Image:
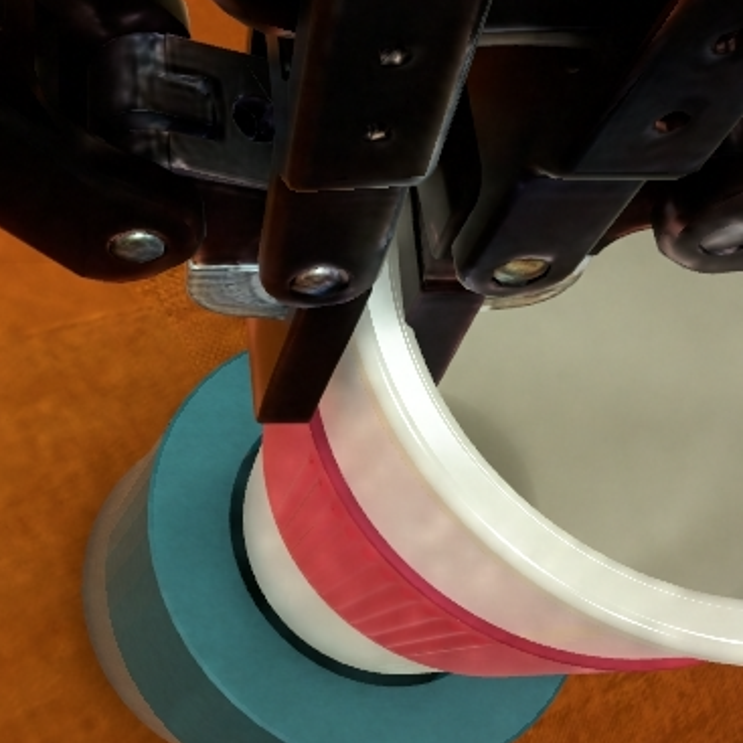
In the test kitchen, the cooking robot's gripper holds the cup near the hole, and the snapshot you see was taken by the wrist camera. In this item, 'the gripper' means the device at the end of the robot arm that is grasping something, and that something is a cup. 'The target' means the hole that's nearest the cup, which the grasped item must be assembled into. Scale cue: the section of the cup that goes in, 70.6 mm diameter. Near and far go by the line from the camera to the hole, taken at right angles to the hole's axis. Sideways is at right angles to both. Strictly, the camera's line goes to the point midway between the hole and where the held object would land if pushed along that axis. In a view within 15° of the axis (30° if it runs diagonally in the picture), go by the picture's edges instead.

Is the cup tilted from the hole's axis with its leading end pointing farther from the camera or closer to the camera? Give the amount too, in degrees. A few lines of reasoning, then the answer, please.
Leading end at [389, 524]
50 mm back along its center line: [453, 475]
If it were straight, that would be at [497, 438]
The difference has a component of 52.1 px closer to the camera
At about 4.17 px/mm, that's 52.1 / 4.17 = 12.5 mm
Its back end leans asin(12.5 / 50) = 14° that way, so its leading end points farther from the camera
Answer: farther, 14°
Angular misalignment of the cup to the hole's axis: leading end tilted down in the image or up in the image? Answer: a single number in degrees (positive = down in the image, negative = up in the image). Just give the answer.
0
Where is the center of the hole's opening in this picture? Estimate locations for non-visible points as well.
[374, 536]
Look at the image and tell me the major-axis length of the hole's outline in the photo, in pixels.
309 px
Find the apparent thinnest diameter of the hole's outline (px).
258 px
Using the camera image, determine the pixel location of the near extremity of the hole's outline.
[268, 622]
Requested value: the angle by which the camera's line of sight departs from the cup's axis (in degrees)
18°
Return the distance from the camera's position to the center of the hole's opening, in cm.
31.4 cm
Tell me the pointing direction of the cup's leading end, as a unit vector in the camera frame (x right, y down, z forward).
[-0.03, 0.27, 0.96]
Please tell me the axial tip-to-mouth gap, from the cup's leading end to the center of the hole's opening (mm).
8.2 mm
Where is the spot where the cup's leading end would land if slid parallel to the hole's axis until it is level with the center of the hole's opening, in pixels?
[375, 536]
